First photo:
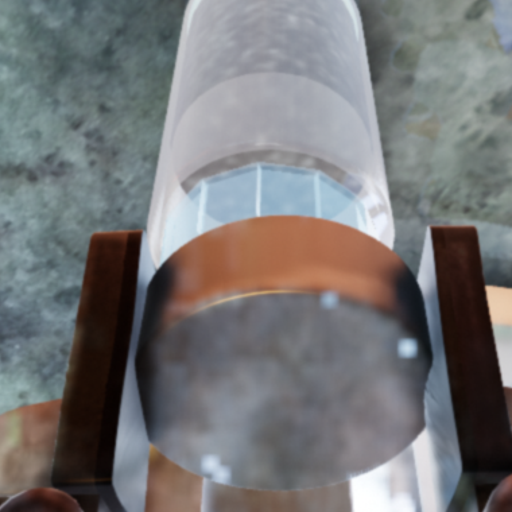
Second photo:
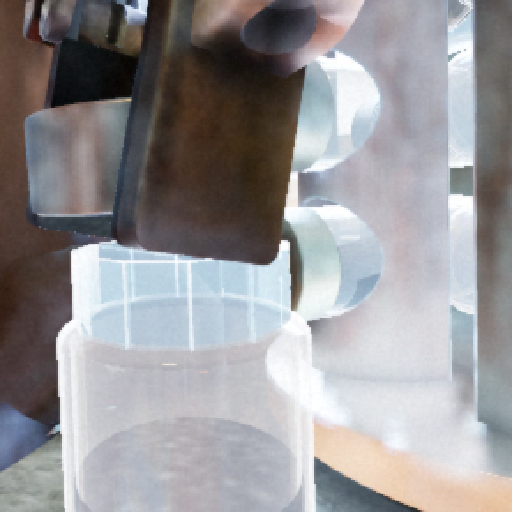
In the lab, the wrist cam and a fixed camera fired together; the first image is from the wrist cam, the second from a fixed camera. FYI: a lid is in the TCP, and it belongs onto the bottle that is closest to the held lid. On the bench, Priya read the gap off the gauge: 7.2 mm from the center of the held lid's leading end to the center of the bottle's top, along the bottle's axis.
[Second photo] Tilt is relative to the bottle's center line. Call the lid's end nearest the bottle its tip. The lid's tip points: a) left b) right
b
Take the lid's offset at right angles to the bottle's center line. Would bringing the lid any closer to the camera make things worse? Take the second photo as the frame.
No
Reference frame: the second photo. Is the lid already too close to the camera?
No
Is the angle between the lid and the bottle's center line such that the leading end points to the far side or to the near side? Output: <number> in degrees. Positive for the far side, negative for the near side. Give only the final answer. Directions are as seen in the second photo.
1
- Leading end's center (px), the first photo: (284, 324)
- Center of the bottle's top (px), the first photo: (271, 301)
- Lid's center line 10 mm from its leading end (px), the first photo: (285, 373)
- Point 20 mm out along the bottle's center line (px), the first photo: (270, 401)
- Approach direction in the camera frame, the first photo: [-0.06, -0.67, 0.74]
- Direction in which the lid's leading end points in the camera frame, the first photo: [-0.06, -0.65, 0.76]
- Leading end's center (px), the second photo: (161, 204)
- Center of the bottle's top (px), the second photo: (180, 246)
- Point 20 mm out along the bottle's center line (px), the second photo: (176, 128)
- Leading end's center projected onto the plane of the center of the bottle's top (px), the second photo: (162, 246)
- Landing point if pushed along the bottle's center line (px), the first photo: (284, 290)
